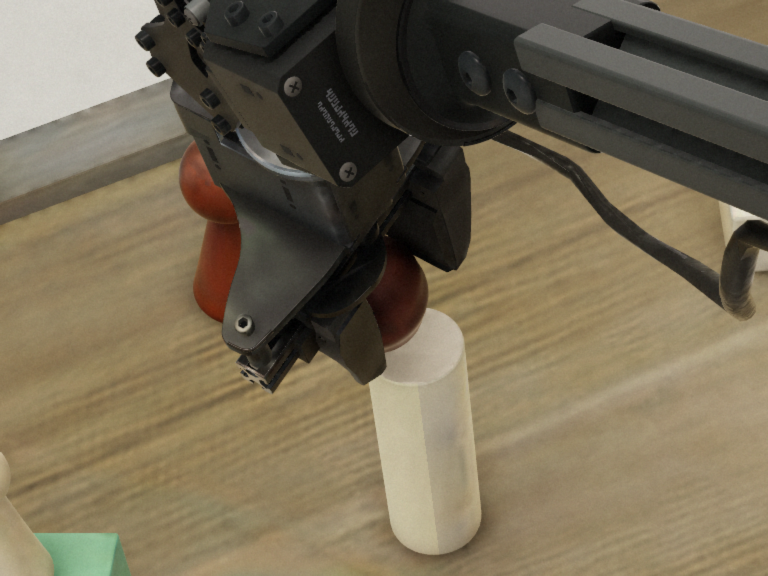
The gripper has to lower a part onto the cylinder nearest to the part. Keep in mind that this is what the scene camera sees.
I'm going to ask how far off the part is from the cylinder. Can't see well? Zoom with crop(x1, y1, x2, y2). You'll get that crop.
crop(260, 140, 530, 410)
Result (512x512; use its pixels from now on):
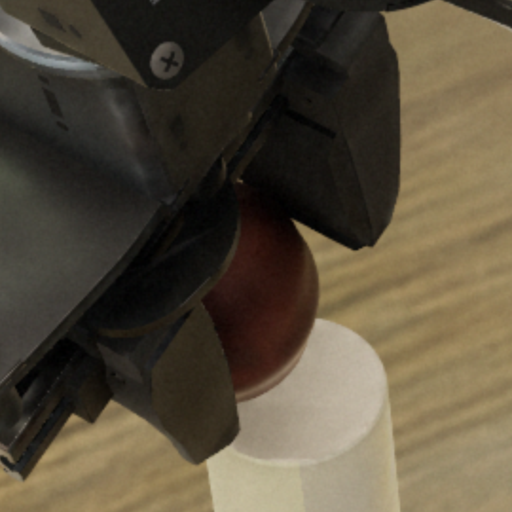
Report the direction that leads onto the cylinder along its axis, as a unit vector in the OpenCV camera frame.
[0.09, 0.64, 0.76]
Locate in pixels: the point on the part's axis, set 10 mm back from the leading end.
(214, 299)
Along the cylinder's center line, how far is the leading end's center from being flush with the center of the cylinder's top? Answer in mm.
12.4 mm
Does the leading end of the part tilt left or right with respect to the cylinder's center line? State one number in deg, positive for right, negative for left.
9
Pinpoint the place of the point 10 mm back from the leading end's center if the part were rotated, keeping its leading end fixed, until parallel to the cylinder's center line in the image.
(223, 289)
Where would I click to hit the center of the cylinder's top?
(292, 386)
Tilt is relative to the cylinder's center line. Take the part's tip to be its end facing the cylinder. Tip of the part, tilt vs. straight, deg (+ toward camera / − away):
-9°
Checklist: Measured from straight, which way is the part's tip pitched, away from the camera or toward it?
The tip is pitched 9° away from the camera.
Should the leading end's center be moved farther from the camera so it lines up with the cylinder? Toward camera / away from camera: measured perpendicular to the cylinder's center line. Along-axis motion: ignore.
No
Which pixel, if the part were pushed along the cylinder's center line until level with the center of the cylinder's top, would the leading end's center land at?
(236, 382)
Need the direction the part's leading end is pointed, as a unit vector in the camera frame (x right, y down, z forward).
[0.22, 0.49, 0.84]
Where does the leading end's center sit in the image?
(229, 331)
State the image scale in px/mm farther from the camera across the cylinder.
5.0
